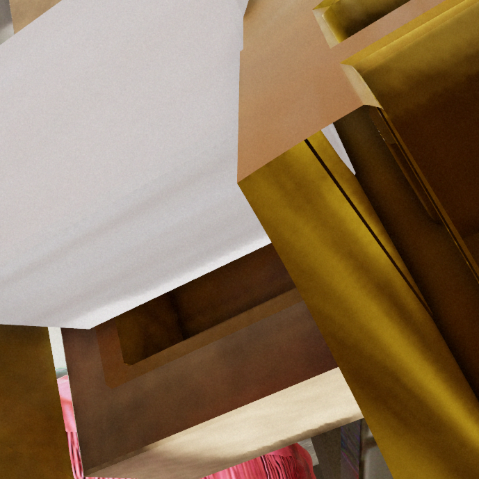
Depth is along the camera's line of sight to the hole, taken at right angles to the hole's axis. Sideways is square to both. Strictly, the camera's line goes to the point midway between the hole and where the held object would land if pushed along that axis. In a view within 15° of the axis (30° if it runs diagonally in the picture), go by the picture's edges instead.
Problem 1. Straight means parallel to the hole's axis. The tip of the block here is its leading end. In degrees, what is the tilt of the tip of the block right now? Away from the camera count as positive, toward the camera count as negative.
+9°
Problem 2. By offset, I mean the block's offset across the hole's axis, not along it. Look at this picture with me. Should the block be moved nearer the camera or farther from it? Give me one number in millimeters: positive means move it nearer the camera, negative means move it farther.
+2.7 mm
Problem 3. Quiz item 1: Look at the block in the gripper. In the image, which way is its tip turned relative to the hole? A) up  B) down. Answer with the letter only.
A
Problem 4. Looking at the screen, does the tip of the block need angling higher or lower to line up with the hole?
Lower
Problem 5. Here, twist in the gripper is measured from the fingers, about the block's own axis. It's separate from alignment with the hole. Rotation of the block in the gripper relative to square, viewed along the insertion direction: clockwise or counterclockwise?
Clockwise
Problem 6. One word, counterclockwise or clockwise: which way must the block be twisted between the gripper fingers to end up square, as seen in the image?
counterclockwise
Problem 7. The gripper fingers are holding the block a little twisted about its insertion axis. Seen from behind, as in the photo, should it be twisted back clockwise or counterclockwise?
Counterclockwise
